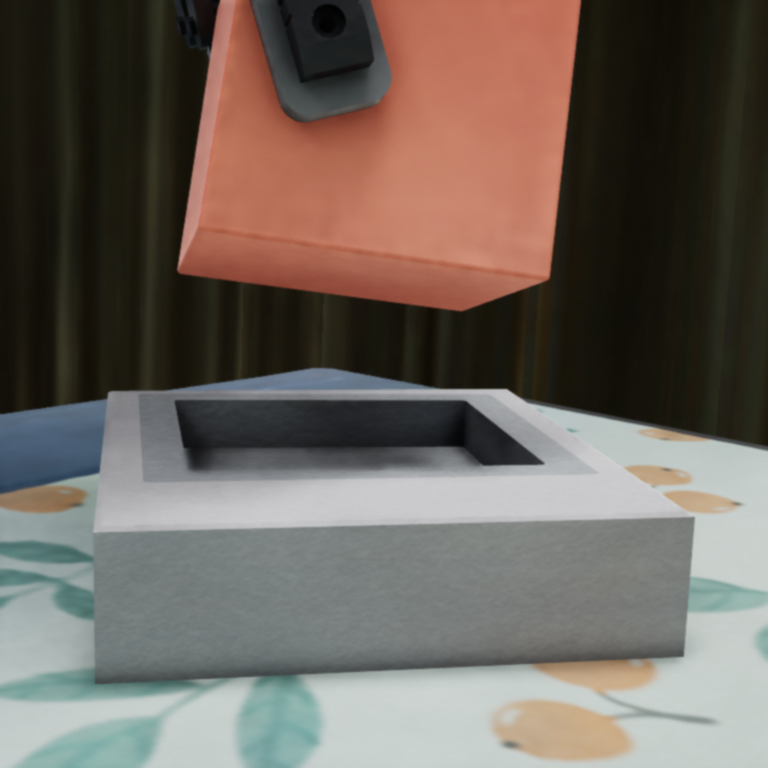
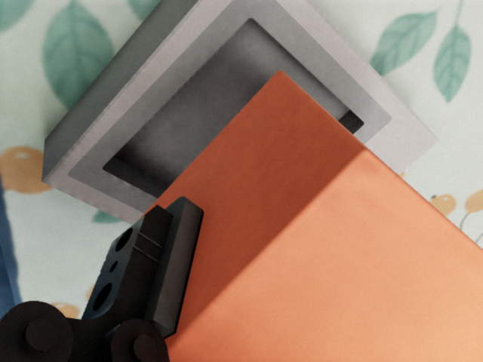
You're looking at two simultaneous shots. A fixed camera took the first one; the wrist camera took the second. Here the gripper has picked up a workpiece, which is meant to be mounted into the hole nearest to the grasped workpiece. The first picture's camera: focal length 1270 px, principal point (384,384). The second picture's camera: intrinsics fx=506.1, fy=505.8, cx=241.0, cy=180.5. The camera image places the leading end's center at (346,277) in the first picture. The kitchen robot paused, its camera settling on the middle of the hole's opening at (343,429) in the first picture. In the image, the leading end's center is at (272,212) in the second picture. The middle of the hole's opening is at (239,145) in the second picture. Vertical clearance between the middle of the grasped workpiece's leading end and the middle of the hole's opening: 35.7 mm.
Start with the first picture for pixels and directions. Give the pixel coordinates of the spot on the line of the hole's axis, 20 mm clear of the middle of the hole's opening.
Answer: (345,344)
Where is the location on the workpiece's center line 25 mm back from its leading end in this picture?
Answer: (359,167)
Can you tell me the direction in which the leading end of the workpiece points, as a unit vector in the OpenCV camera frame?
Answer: [-0.11, 0.99, -0.07]
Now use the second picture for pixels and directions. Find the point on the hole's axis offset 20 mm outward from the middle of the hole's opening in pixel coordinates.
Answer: (253,177)
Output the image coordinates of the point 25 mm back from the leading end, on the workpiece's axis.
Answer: (292,252)
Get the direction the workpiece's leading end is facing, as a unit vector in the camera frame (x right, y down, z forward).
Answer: [-0.17, -0.41, 0.90]
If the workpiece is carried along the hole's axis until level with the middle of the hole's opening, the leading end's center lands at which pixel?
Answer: (244,150)
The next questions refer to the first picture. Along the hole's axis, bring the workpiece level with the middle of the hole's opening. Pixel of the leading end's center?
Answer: (342,432)
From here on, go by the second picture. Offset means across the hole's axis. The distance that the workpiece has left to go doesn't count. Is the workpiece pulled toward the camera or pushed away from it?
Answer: pushed
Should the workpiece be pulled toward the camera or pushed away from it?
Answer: pulled
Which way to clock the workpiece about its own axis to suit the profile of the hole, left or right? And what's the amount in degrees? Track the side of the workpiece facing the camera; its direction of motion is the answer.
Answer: 0°
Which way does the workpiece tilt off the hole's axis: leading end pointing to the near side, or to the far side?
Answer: Far side
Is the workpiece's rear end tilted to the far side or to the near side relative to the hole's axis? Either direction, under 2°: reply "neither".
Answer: Near side
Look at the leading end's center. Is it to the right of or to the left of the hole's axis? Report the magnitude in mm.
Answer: Right, 0.9 mm
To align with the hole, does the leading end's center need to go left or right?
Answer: Left
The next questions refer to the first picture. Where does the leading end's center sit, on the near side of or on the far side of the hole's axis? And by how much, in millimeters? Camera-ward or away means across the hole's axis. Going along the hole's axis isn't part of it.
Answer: Near side, 3.7 mm
